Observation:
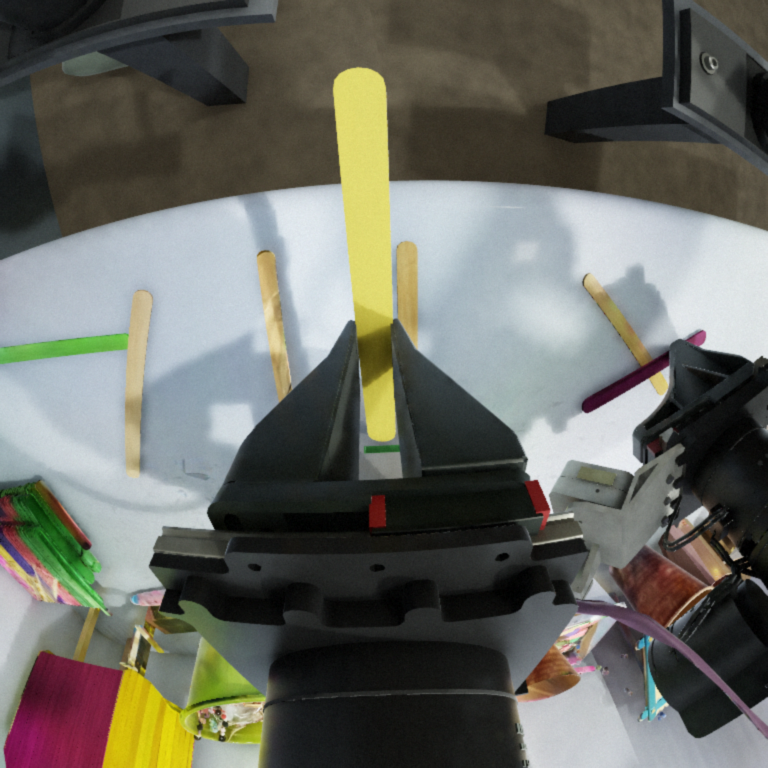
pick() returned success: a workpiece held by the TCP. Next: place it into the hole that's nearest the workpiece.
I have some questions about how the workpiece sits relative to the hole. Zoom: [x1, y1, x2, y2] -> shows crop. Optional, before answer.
[330, 320, 490, 480]
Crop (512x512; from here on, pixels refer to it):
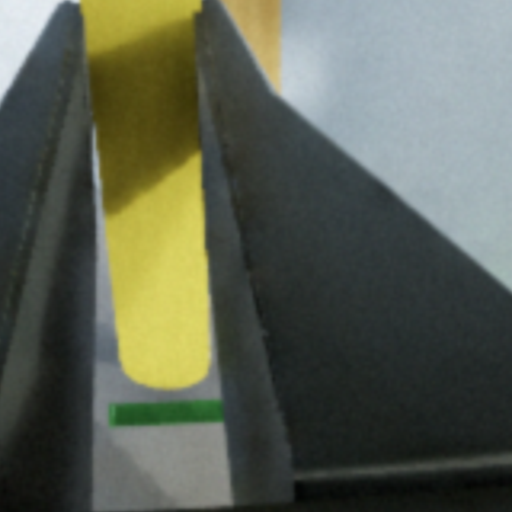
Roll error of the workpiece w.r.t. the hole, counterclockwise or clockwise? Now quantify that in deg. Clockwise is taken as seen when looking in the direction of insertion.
Clockwise, 4 degrees
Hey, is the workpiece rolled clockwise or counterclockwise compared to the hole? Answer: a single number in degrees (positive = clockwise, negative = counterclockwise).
4
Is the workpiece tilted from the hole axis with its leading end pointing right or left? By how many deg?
Right, 1 degree
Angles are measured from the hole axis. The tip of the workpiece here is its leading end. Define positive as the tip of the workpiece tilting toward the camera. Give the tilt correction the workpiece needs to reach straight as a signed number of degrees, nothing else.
8
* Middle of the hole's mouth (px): (169, 413)
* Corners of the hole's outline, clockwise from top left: (114, 405), (223, 400), (225, 420), (114, 426)
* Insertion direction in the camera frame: [0.03, 0.88, 0.48]
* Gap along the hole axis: 4.8 mm
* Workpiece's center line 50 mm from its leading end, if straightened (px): (154, 31)
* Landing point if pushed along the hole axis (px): (169, 412)
